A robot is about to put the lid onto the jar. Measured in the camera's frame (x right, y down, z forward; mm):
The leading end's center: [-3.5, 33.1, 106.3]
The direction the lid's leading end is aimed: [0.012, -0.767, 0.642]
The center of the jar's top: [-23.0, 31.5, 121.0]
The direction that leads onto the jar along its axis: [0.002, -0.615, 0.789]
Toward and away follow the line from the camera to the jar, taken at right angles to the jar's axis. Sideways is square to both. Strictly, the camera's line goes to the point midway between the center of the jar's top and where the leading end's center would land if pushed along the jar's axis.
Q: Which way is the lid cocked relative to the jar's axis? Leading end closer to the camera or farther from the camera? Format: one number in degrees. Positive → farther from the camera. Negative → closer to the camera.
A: -12.1
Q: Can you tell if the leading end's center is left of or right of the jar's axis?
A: Right
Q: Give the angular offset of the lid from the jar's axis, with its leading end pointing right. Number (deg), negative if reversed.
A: -1.1
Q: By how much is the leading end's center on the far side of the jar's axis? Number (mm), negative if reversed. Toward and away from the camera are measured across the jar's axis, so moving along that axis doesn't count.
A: -10
